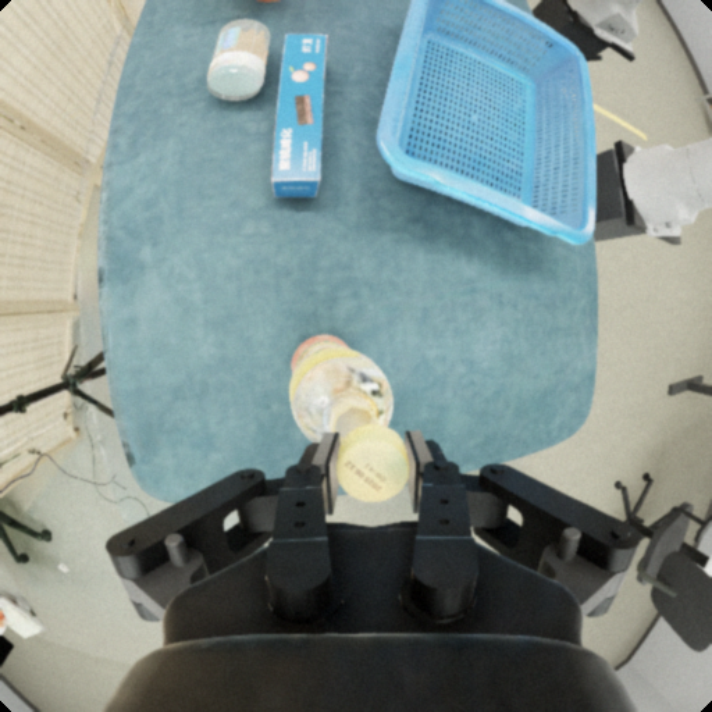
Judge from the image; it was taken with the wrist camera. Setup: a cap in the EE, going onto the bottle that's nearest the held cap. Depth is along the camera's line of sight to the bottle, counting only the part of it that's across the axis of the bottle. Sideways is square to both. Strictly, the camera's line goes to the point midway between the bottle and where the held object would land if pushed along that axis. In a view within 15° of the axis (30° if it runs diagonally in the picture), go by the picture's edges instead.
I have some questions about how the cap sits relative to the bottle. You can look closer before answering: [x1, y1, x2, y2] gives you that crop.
[310, 370, 450, 510]
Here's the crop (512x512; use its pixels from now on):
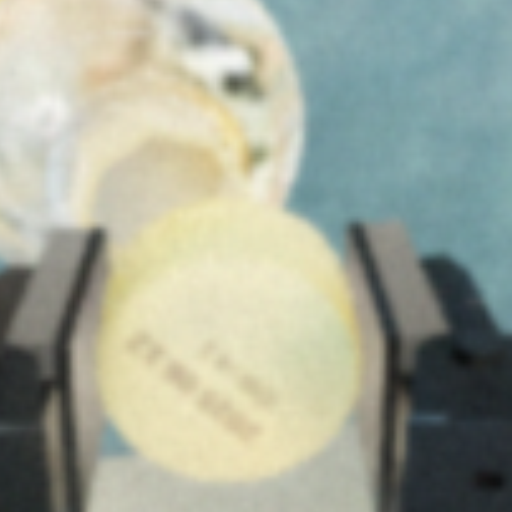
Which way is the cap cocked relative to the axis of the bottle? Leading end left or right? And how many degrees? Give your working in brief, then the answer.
Leading end at (228, 313)
10 mm back along its center line: (228, 349)
If it were straight, that would be at (247, 348)
The difference has a component of 17.2 px left
At about 8.62 px/mm, that's 17.2 / 8.62 = 2.0 mm
Its rear end leans asin(2.0 / 10) = 12° that way, so its leading end points right
=> 12 deg right
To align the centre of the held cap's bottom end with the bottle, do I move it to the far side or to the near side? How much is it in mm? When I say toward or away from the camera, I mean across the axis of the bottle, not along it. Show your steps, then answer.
Leading end at (228, 313), bottle at (166, 211)
Gap along the axis ≈ 25.0 mm
Pushed straight on, it lands at (189, 243)
Its miss has a component of 38.5 px to the far side
Scale that way ≈ 6.49 px/mm
Offset = 38.5 / 6.49 = 5.9 mm
=> 5.9 mm to the near side
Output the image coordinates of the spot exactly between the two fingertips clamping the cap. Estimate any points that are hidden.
(228, 317)
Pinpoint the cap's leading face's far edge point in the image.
(278, 410)
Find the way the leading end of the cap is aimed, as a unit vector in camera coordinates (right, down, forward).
[0.04, -0.15, 0.99]
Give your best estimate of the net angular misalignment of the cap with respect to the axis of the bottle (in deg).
12
